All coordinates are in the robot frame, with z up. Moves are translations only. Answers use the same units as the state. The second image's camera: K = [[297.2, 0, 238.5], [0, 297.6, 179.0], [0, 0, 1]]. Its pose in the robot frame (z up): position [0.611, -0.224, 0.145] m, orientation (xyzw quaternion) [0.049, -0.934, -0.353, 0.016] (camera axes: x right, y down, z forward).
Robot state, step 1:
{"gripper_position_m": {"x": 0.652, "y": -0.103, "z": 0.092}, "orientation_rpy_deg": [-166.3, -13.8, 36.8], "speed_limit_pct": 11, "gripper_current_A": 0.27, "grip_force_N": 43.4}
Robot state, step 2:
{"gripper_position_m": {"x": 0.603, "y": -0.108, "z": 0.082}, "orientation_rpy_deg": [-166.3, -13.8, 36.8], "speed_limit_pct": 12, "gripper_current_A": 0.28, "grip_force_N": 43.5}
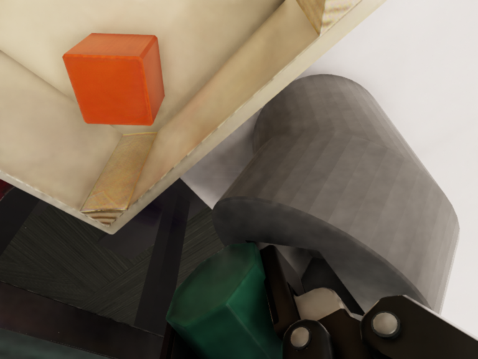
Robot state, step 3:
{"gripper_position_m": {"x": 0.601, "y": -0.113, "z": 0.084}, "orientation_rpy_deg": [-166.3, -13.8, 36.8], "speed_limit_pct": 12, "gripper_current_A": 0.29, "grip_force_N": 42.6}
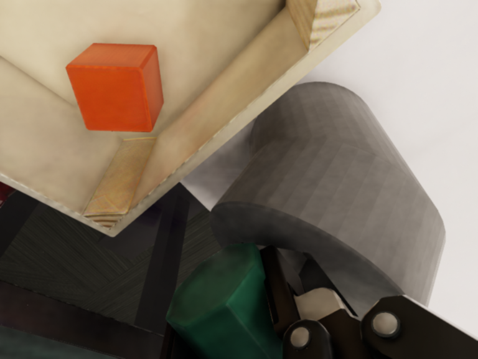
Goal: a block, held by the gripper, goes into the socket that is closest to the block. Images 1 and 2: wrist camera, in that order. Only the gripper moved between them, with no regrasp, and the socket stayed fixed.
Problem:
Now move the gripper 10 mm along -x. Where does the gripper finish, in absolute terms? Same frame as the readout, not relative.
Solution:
{"x": 0.591, "y": -0.113, "z": 0.084}

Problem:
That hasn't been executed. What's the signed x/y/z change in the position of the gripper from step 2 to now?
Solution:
{"x": -0.002, "y": -0.005, "z": 0.002}
